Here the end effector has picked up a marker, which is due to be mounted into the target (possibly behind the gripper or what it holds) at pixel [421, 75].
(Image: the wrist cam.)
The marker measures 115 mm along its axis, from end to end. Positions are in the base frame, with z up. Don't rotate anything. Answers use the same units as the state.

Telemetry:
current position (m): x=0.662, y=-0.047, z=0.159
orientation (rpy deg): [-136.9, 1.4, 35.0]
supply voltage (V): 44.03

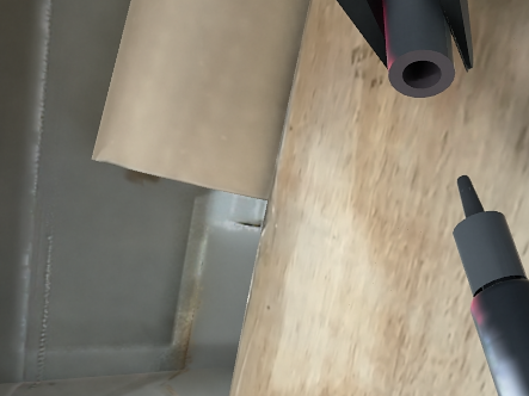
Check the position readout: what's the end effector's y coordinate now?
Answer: -0.047 m
